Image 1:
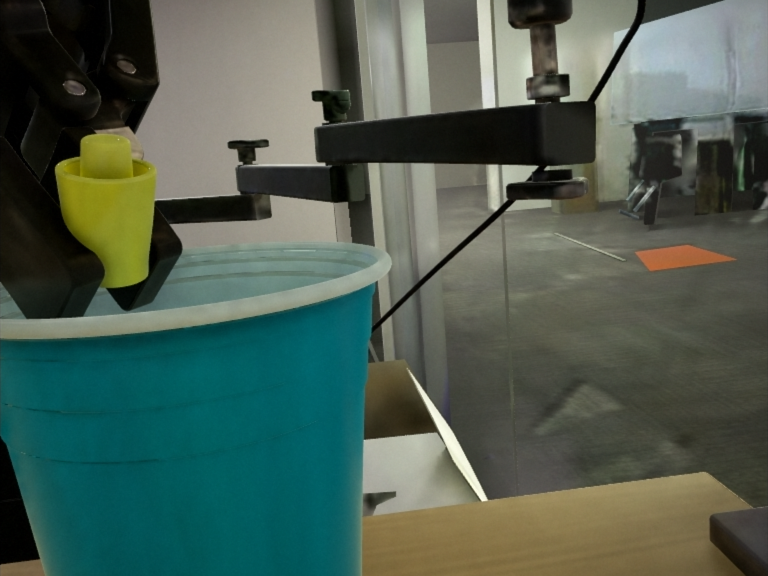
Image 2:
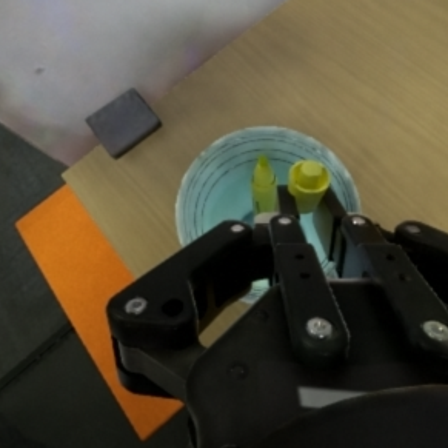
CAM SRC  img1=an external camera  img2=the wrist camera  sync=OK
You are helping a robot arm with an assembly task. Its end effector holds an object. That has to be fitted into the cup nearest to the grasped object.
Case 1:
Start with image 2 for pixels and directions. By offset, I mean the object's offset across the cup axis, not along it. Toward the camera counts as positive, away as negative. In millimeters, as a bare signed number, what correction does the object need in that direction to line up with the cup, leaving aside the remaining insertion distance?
4.7
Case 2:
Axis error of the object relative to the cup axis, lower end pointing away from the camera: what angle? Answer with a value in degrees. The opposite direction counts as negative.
-16
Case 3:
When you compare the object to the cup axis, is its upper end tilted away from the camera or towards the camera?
Away
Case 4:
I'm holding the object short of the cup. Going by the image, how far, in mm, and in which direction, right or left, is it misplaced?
18.5 mm, right
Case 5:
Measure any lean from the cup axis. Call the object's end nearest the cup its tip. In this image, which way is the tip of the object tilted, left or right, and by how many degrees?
Left, 3 degrees
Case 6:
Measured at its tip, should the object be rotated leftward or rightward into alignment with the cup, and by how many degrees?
Rightward, 3°
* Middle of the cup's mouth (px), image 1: (177, 272)
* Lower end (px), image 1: (110, 273)
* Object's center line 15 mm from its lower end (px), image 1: (108, 203)
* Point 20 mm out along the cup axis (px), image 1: (166, 183)
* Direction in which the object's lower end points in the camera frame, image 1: [-0.10, 0.91, 0.40]
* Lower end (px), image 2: (302, 201)
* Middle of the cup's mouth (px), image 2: (265, 207)
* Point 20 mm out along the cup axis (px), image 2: (264, 196)
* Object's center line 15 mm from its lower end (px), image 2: (307, 184)
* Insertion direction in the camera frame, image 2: [0.10, 0.32, 0.94]
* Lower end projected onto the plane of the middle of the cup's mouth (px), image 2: (302, 203)
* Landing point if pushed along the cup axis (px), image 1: (113, 288)
